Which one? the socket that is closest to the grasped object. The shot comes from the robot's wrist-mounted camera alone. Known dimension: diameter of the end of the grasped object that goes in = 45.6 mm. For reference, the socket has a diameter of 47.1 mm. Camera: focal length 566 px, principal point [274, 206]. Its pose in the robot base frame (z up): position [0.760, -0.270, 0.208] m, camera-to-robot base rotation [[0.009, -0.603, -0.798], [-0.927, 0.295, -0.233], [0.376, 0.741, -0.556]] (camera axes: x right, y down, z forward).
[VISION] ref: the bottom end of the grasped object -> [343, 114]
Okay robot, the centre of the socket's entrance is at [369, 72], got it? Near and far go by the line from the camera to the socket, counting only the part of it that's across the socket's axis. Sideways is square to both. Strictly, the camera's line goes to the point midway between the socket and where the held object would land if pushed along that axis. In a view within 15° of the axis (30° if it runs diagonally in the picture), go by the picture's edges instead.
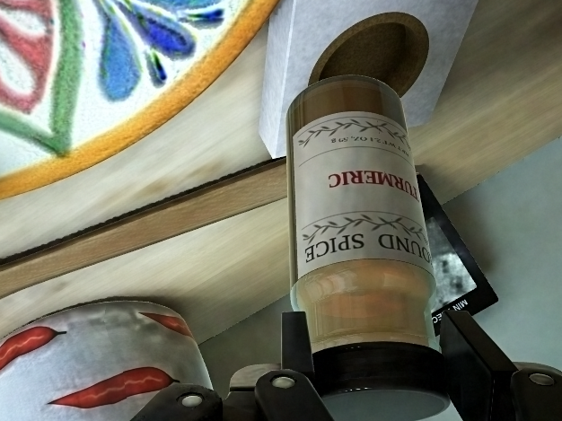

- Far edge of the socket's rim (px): [387, 101]
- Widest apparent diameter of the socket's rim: 118 px
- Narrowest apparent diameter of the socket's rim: 73 px
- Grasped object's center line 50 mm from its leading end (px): [354, 223]
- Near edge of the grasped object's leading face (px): [318, 78]
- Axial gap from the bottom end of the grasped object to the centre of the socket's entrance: 17.2 mm
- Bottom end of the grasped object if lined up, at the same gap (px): [389, 99]
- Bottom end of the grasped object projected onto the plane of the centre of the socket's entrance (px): [324, 87]

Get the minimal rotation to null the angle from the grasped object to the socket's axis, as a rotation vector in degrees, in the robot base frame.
[21, 4, 0]

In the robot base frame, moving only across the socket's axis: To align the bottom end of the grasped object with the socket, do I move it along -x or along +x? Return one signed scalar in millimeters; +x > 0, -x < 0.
1.4

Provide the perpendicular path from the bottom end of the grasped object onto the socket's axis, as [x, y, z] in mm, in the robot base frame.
[1.4, -20.1, 0.0]

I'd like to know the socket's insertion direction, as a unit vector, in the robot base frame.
[0.00, 0.00, -1.00]
